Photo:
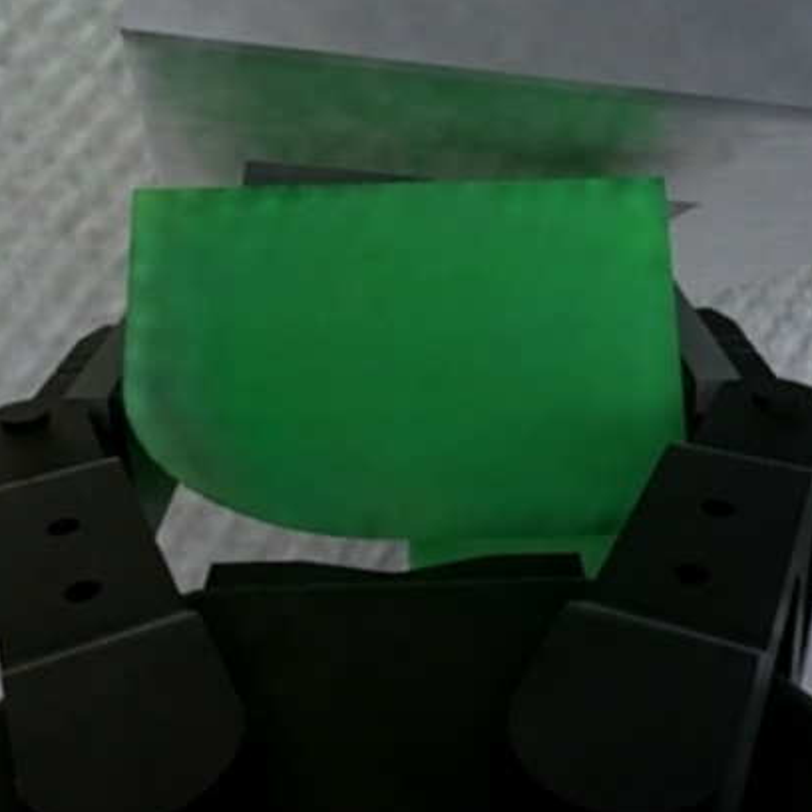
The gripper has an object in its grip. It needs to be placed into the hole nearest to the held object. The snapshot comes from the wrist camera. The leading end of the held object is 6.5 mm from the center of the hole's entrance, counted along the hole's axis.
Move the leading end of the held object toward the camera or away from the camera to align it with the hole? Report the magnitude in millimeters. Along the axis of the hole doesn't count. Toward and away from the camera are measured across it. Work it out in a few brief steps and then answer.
Leading end at (406, 248), hole at (435, 230)
Gap along the axis ≈ 6.5 mm
Pushed straight in, it lands at (408, 205)
Its miss has a component of 23.5 px toward the camera
Scale that way ≈ 1.42 px/mm
Offset = 23.5 / 1.42 = 16.5 mm
=> away, 16.5 mm
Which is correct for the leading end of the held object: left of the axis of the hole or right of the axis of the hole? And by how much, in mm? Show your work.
Leading end at (406, 248), hole at (435, 230)
Gap along the axis ≈ 6.5 mm
Pushed straight in, it lands at (408, 205)
Its miss has a component of 27.4 px left
Scale that way ≈ 6.4 px/mm
Offset = 27.4 / 6.4 = 4.3 mm
=> left, 4.3 mm
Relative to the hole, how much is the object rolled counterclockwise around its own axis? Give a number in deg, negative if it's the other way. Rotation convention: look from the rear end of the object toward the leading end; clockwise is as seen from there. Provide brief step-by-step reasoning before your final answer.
Across its leading end, its midline runs from (194, 253) to (619, 243)
Matched to the hole, that would run from (188, 242) to (608, 253)
So it's rolled about 12° counterclockwise
=> 12
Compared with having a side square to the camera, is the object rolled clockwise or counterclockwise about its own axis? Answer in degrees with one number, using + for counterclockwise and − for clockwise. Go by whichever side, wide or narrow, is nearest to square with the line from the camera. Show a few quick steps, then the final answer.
Across its leading end, its midline runs from (194, 253) to (619, 243)
Square to the camera, that would run from (193, 251) to (618, 244)
So it's rolled about 2° counterclockwise
=> 2
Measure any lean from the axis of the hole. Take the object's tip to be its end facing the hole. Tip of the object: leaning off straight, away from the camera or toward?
Away
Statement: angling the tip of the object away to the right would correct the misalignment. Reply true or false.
true
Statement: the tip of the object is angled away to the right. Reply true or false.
false
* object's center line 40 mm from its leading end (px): (411, 531)
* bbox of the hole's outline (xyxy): [237, 159, 703, 275]
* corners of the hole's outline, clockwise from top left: (244, 159), (703, 203), (558, 275), (237, 250)
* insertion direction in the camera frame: [0.05, -0.98, 0.21]
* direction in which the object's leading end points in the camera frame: [-0.02, -0.97, 0.26]
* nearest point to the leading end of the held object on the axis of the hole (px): (433, 269)
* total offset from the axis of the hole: 17.1 mm
